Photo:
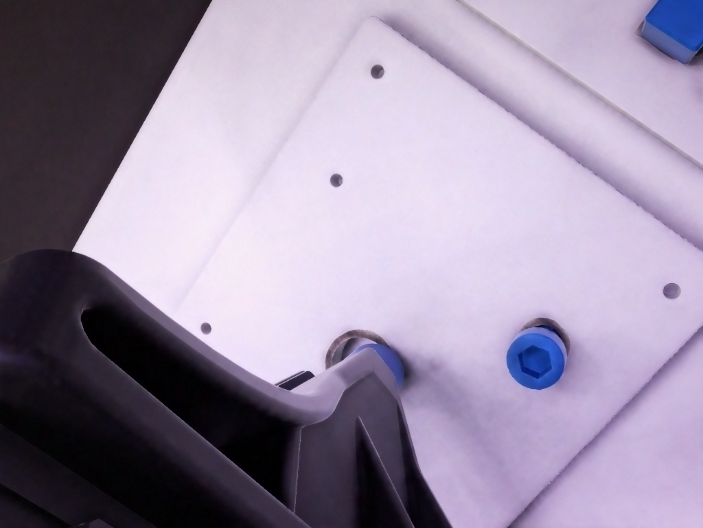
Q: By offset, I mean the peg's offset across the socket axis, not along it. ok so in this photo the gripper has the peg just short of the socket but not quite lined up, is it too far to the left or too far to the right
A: too far to the right
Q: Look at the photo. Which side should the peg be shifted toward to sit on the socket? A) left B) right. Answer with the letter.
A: A
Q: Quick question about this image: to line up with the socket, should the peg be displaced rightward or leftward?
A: It should be displaced leftward.
